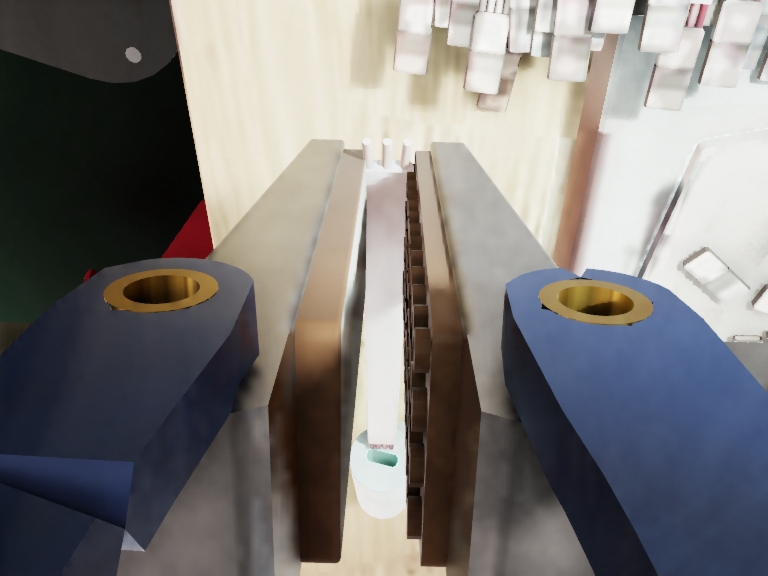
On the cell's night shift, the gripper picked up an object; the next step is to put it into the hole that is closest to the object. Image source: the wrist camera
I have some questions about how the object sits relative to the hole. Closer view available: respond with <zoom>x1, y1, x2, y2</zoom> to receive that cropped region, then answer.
<zoom>340, 380, 440, 480</zoom>
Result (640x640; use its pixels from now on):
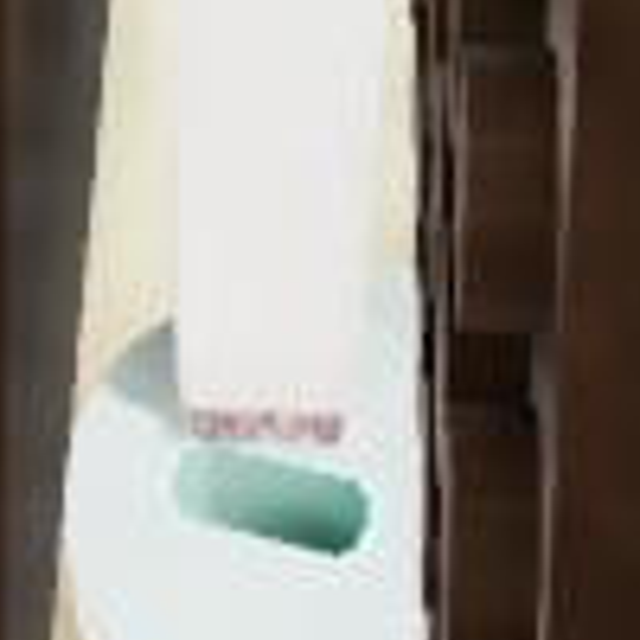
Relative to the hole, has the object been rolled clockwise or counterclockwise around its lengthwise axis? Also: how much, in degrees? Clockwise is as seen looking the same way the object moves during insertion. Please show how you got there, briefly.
Across its leading end, its midline runs from (189, 426) to (345, 430)
Matched to the hole, that would run from (191, 409) to (343, 447)
So it's rolled about 13° counterclockwise
So: 13 degrees counterclockwise
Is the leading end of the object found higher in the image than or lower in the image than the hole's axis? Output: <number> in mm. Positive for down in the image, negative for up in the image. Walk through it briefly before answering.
Leading end at (267, 428), hole at (270, 499)
Gap along the axis ≈ 2.7 mm
Pushed straight in, it lands at (267, 443)
Its miss has a component of 56.1 px up in the image
Scale that way ≈ 26.44 px/mm
Offset = 56.1 / 26.44 = 2.1 mm
So: -2.1
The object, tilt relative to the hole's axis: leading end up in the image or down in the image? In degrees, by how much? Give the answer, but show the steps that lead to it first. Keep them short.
Leading end at (267, 428)
30 mm back along its center line: (272, 130)
If it were straight, that would be at (260, 235)
The difference has a component of 106.9 px up in the image
At about 30.44 px/mm, that's 106.9 / 30.44 = 3.5 mm
Its back end leans asin(3.5 / 30) = 7° that way, so its leading end points down in the image
So: 7 degrees down
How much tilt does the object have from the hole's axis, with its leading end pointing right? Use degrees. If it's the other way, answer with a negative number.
-1
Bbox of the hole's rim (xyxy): [171, 443, 369, 555]
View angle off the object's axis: 18 degrees
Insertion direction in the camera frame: [0.00, 0.39, 0.92]
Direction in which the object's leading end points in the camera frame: [-0.01, 0.50, 0.87]
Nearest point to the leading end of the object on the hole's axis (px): (269, 485)
